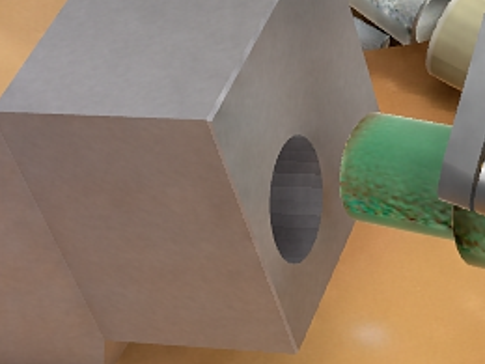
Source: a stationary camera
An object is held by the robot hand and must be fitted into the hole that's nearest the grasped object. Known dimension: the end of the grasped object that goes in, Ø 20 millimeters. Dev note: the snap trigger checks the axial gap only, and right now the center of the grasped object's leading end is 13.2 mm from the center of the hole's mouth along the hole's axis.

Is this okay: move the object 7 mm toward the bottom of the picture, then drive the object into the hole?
Not yet. Swing the object's rear end 7 degrees toward the top of the picture and 6 degrees away from the viewer, pivoting on its leading end. Then make that move, and push it straight in.
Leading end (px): (365, 166)
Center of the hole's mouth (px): (297, 199)
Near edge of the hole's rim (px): (269, 199)
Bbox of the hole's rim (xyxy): [269, 135, 322, 263]
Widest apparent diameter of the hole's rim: 129 px
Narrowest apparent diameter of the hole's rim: 53 px
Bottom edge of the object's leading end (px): (357, 221)
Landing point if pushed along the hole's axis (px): (297, 163)
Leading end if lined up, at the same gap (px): (364, 203)
